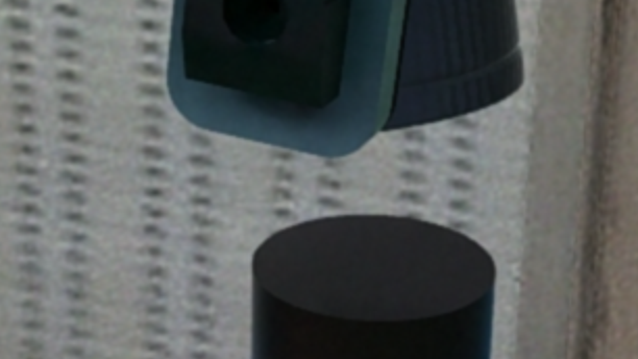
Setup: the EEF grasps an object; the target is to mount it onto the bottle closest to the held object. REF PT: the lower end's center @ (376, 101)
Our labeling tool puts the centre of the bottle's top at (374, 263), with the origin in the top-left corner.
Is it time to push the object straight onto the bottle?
No. Swing the object's top 9° to the right and 8° nearer to the camera, pivoting on its lower end. Move the object 1 mm to the right. Then slide it straight on.
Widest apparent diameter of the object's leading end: 299 px
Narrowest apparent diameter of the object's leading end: 66 px
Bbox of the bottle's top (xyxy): [253, 212, 496, 321]
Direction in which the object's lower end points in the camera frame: [0.11, 0.96, 0.25]
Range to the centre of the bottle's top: 20.5 cm
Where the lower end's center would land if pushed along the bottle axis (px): (368, 263)
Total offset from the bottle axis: 1 mm
